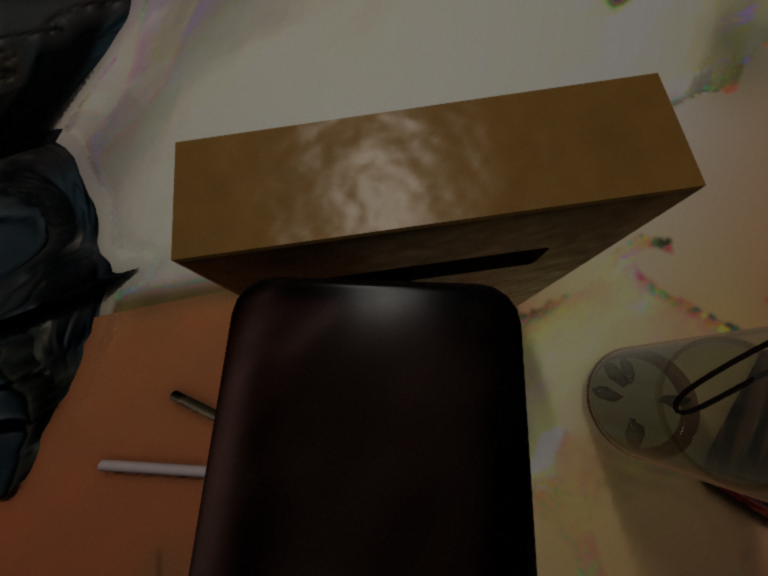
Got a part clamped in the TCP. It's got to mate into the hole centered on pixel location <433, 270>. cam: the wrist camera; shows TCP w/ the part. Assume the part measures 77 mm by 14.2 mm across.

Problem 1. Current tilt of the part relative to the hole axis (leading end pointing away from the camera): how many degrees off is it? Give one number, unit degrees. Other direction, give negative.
+1.2
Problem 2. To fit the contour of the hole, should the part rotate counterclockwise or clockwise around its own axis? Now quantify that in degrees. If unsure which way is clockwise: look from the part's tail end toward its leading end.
counterclockwise, 0.9°
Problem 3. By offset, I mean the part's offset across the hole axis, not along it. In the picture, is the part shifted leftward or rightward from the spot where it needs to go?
It's shifted leftward.
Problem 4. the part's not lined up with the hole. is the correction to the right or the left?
to the right
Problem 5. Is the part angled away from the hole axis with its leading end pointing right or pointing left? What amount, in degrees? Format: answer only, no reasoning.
right, 9.8°
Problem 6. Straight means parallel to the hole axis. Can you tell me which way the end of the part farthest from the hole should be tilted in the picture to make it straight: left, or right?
Right
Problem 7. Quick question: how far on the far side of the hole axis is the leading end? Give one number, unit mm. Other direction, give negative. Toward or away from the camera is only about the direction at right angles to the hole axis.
-28.6
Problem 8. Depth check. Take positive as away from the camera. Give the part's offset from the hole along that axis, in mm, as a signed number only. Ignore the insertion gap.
-28.6
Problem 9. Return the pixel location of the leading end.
(377, 285)
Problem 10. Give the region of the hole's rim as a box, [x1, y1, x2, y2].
[320, 246, 551, 291]
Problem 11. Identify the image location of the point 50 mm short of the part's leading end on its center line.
(367, 477)
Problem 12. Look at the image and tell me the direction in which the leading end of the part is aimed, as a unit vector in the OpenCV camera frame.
[0.04, -0.96, 0.27]
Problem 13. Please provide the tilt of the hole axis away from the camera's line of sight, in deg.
73.1°
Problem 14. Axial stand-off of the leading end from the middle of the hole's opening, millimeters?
10.4 mm
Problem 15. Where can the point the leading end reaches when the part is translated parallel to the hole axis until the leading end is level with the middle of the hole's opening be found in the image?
(372, 251)
